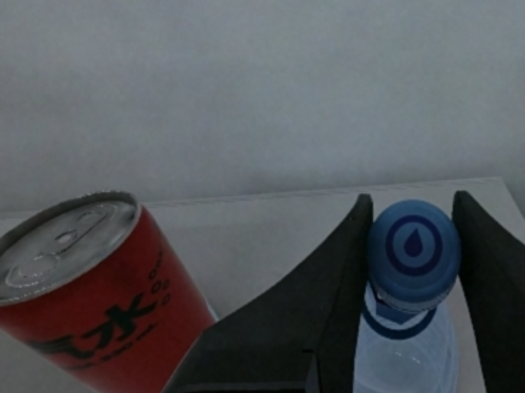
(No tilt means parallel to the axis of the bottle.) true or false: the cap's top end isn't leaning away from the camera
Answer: true
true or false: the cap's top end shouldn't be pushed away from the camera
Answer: false
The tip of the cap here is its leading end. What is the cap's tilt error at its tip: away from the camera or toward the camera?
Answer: The tip is off by 13° away from the camera.
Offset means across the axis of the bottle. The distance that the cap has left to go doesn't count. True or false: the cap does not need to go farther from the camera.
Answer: False
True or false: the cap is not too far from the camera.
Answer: True
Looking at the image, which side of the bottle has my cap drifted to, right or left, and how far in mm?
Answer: Right, 4.6 mm
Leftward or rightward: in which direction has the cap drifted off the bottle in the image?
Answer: Rightward
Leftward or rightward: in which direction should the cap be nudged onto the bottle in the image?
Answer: Leftward
